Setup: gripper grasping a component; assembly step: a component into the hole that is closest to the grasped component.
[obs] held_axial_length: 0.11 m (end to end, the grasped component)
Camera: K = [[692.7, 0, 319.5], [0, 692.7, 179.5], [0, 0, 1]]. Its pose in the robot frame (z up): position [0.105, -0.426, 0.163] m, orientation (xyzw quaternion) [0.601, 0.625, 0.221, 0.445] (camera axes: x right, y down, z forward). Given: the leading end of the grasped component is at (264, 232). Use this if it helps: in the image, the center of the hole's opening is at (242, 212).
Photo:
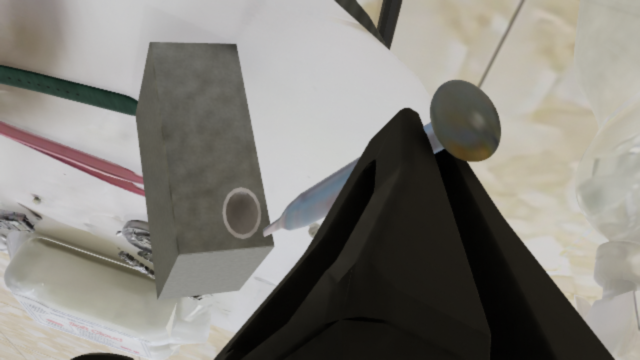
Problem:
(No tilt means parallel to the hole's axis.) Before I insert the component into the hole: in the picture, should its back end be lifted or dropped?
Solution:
Lifted
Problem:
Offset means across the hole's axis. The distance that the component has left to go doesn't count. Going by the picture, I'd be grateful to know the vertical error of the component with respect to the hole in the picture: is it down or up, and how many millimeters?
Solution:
Down, 7.1 mm
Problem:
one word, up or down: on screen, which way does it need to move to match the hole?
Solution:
up
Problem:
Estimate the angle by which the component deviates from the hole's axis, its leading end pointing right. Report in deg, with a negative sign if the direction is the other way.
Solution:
-7
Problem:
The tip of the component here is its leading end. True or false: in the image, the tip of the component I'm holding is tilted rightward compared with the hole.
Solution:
False
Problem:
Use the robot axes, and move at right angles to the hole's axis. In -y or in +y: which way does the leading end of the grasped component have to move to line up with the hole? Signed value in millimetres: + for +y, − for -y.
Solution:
-8.1
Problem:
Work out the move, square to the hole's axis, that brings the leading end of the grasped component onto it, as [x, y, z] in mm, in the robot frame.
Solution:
[-4.1, -8.1, -4.5]
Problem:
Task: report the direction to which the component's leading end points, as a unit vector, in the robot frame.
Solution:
[0.81, -0.58, -0.10]
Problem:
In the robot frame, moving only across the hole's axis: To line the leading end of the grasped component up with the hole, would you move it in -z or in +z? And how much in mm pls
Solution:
-z, 4.5 mm
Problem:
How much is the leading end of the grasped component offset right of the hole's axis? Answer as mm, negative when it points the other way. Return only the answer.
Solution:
7.3
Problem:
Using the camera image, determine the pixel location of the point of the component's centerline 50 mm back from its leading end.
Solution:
(332, 195)
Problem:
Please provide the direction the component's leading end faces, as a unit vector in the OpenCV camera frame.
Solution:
[-0.43, 0.26, 0.86]
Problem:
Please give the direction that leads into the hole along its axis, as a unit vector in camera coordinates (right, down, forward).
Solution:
[-0.32, 0.41, 0.85]
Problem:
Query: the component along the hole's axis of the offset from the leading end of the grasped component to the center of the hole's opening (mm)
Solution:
2.4 mm
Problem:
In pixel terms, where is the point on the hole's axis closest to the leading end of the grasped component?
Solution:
(243, 209)
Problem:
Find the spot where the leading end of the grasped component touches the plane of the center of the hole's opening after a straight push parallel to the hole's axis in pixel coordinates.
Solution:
(262, 235)
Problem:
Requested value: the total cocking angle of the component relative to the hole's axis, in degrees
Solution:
11°
